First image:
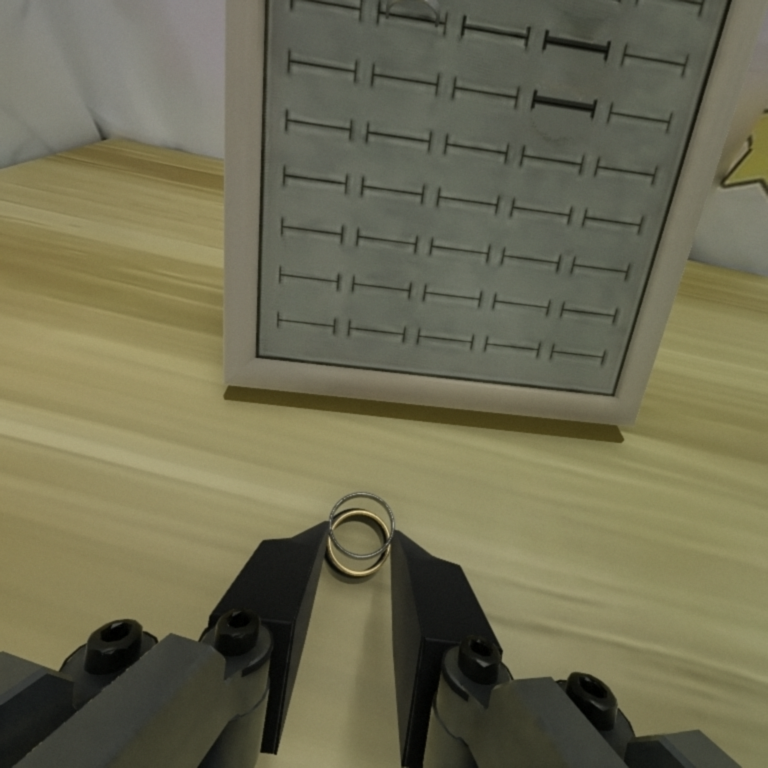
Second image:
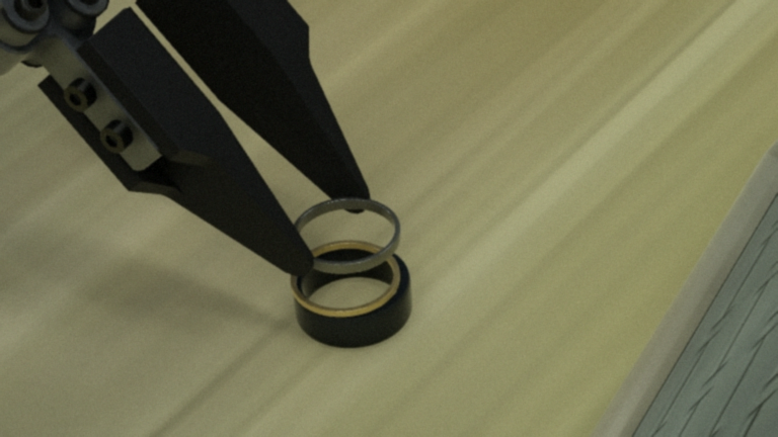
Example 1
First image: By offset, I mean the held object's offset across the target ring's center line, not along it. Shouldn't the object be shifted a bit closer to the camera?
Yes
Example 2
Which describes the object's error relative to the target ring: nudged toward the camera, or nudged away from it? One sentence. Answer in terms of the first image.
It's nudged away from the camera.
